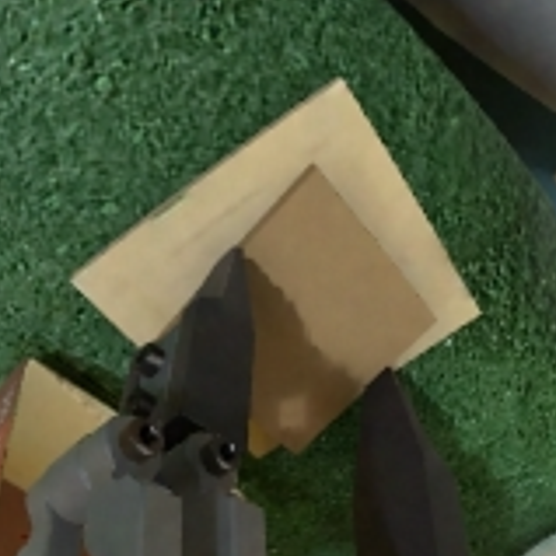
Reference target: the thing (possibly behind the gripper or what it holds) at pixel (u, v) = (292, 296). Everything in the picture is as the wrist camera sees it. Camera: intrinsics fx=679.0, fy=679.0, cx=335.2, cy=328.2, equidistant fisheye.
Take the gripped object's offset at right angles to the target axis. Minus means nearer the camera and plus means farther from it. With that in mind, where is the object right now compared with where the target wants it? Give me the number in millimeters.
+5.8 mm
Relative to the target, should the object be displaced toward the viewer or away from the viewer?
Toward the viewer
